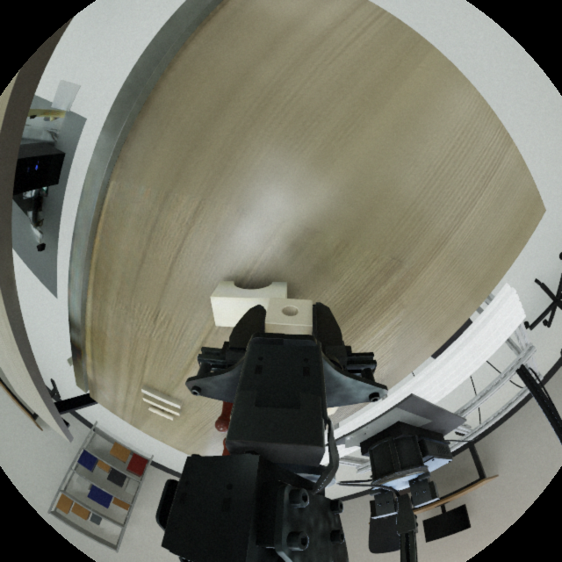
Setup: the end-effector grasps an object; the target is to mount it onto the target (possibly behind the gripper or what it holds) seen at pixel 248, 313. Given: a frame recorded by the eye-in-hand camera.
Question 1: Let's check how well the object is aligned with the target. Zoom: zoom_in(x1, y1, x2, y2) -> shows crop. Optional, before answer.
zoom_in(160, 170, 440, 450)
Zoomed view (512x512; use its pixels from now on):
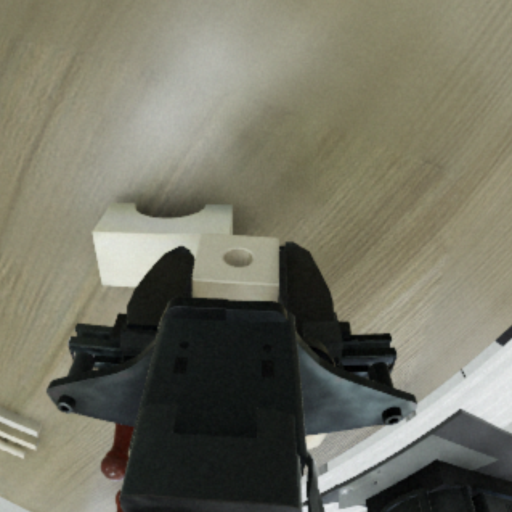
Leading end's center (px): (237, 263)
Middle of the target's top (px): (161, 262)
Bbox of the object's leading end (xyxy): [199, 231, 279, 292]
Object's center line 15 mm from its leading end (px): (236, 288)
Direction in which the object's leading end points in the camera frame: [0.07, -0.48, 0.87]
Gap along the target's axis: 11.2 mm
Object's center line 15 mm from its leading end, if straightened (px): (236, 286)
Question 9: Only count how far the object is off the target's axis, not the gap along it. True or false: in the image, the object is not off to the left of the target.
True
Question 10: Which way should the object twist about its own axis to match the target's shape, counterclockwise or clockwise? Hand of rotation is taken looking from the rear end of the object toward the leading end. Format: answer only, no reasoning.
Counterclockwise
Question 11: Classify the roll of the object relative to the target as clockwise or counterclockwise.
Clockwise
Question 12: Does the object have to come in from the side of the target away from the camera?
No
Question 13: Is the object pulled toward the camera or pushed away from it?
pulled
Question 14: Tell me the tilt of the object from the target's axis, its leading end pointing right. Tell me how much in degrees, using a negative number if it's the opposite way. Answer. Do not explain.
-1
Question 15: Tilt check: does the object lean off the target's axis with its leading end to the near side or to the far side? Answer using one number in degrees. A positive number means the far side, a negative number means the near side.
-3
